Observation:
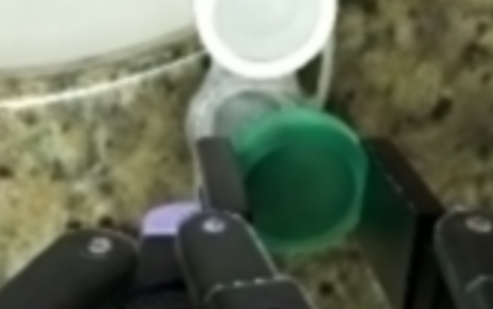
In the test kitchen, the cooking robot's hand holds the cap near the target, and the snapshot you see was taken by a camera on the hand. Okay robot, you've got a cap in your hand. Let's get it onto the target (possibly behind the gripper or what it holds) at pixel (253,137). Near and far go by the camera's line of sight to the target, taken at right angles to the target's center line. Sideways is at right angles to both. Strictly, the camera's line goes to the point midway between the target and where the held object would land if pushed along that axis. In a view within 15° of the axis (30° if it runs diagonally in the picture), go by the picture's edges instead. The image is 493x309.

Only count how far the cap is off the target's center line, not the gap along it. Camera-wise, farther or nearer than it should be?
Farther

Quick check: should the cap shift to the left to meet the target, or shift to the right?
It should shift to the left.

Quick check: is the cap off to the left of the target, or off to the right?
It's off to the right.

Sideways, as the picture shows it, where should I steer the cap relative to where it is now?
Further left
